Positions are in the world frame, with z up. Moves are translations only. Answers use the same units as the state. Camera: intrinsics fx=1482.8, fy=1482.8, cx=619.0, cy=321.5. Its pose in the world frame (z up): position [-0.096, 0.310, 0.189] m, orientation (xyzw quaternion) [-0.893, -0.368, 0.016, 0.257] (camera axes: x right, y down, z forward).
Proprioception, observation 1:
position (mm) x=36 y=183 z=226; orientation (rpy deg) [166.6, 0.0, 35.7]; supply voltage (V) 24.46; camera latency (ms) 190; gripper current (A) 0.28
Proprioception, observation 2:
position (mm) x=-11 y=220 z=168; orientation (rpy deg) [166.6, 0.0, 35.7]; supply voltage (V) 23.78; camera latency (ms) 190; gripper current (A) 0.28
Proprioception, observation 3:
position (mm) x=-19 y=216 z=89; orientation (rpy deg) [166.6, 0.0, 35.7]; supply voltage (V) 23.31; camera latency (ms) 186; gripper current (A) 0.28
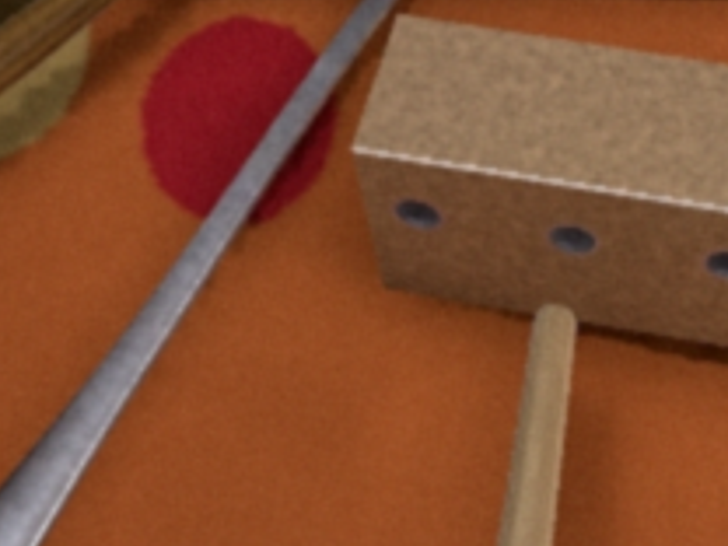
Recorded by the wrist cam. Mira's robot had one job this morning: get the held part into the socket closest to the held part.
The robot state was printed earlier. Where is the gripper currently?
x=-19 y=216 z=89
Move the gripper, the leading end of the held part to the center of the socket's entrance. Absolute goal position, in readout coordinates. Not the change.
x=-27 y=228 z=84
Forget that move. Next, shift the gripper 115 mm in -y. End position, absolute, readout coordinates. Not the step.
x=-19 y=101 z=89
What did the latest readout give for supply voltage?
23.31 V
